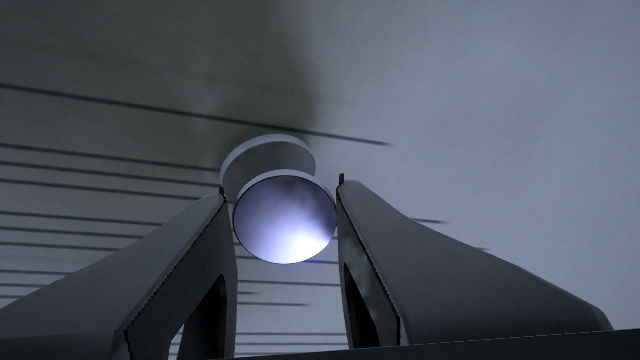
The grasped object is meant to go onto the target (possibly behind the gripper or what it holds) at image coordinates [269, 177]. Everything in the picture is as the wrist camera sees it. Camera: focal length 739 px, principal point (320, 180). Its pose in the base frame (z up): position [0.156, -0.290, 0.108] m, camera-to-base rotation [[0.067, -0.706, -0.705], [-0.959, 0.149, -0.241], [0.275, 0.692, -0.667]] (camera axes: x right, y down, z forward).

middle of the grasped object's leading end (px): (284, 212)
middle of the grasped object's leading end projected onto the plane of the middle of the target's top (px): (270, 169)
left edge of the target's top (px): (222, 192)
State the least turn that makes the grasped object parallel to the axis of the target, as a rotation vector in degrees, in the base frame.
[13, -17, 0]
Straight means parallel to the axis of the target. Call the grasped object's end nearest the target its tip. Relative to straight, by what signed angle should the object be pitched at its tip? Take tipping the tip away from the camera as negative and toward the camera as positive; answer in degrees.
+20°
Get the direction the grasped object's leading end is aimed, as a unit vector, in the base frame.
[-0.29, -0.23, -0.93]
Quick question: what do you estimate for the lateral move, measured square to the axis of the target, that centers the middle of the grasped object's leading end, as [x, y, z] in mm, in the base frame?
[-2.4, 0.1, 0.0]
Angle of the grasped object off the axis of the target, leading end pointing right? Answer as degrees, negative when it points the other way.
9
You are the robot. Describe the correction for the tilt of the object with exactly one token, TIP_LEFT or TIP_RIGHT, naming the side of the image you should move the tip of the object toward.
TIP_LEFT
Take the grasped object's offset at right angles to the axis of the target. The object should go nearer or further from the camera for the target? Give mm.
Further, 2.3 mm.
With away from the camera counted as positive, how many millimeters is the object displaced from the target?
-2.3 mm
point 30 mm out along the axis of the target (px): (308, 293)
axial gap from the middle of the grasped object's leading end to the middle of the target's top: 12.3 mm
